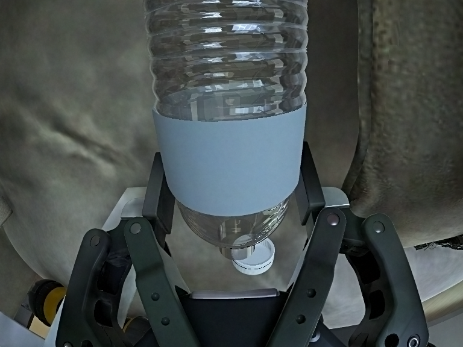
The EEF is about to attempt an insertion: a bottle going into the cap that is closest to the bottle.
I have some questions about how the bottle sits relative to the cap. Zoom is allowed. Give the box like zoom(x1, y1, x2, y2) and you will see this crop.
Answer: zoom(180, 130, 350, 300)
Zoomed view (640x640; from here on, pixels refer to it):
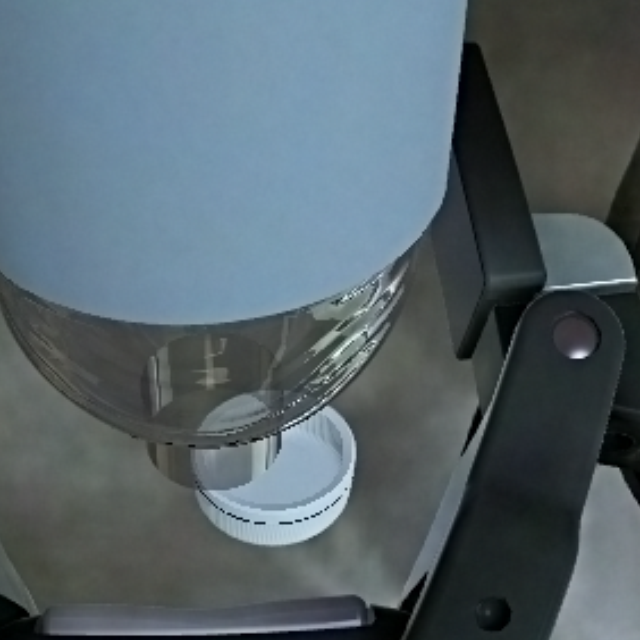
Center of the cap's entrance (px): (273, 447)
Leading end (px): (213, 437)
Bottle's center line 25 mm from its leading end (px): (208, 331)
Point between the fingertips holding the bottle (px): (196, 76)
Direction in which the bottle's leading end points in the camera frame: [0.05, 0.85, 0.53]
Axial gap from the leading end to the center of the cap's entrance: 1.2 mm
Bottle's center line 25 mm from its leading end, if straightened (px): (208, 331)
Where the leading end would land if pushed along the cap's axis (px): (214, 442)

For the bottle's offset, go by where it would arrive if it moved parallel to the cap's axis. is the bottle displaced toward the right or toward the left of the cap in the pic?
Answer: toward the left

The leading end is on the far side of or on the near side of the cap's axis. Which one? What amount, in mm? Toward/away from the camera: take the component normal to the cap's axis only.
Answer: 1.4 mm to the far side

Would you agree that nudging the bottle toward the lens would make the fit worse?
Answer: No

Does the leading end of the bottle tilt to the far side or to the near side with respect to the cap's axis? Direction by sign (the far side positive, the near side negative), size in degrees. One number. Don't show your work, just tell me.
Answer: 0
